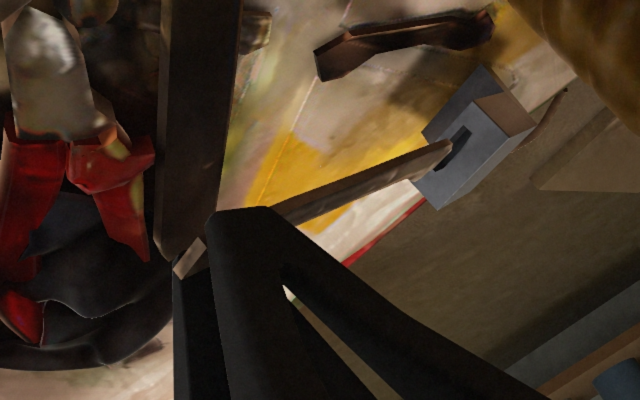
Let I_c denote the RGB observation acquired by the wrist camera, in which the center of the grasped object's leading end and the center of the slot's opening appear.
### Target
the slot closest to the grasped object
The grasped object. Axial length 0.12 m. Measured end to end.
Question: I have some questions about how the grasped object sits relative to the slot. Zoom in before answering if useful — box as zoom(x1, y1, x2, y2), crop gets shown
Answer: zoom(330, 70, 530, 270)
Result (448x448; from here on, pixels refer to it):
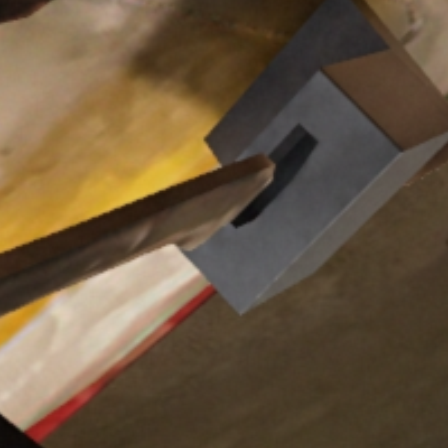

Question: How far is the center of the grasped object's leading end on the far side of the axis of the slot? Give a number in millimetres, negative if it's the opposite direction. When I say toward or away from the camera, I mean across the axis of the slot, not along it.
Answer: -3

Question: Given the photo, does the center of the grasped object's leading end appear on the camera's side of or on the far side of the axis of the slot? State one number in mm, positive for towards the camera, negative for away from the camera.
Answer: 3
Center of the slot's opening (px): [269, 179]
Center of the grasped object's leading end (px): [250, 191]
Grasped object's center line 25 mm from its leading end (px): [176, 223]
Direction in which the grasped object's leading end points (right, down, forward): [0.53, -0.22, 0.82]
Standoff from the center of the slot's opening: 14 mm
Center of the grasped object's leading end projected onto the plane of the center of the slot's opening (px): [287, 176]
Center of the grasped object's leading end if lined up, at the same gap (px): [232, 194]
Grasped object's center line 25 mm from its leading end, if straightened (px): [177, 221]
